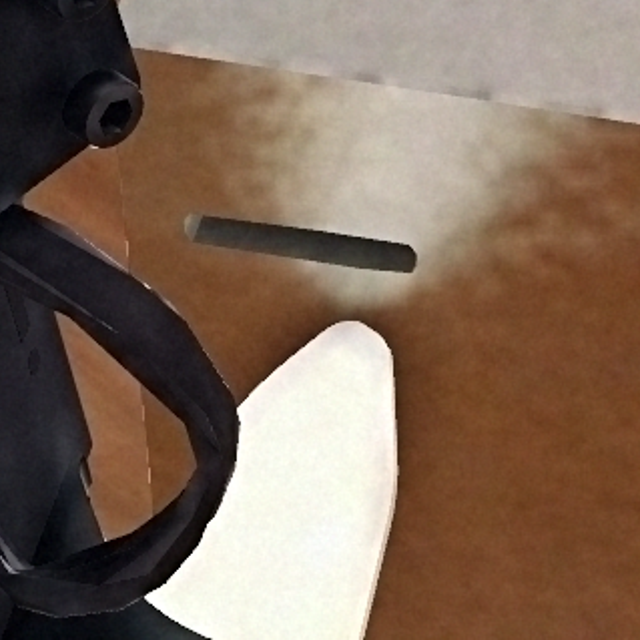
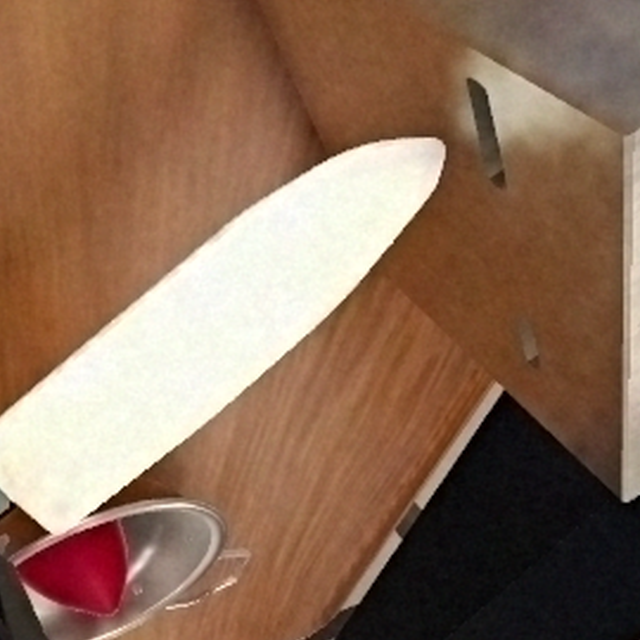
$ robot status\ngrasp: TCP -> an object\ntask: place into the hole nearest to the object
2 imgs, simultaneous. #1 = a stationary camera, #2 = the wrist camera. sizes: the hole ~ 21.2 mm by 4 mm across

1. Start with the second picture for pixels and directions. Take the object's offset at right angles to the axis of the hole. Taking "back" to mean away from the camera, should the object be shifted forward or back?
forward
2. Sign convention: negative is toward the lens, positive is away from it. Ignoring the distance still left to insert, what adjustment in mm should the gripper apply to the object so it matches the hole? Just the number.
-8.2
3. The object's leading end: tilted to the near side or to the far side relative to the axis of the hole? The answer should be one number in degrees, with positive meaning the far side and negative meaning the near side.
0.5
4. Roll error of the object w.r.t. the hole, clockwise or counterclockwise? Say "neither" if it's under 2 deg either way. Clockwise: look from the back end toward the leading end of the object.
Counterclockwise
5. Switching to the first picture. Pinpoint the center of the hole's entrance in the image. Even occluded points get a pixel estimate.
(300, 243)
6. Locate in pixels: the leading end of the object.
(352, 323)
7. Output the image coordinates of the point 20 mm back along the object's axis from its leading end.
(290, 484)
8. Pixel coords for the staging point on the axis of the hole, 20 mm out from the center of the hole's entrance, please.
(238, 404)
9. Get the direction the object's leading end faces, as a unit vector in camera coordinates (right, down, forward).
[0.23, -0.67, 0.71]
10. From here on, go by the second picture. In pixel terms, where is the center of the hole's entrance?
(487, 138)
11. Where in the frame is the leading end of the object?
(443, 145)
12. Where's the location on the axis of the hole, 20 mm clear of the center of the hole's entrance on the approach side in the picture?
(349, 242)
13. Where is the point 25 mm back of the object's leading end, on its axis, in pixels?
(288, 262)
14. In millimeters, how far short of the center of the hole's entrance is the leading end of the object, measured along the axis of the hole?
1.8 mm
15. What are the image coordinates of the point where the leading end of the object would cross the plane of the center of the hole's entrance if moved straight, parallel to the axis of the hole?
(455, 135)
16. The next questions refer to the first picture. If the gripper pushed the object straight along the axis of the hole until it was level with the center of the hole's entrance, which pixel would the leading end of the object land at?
(357, 309)
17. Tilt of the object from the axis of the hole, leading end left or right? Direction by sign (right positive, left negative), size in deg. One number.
0.5
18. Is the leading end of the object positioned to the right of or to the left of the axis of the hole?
Right
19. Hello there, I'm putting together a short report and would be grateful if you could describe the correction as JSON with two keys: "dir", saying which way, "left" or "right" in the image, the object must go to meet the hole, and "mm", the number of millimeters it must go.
{"dir": "left", "mm": 6.7}
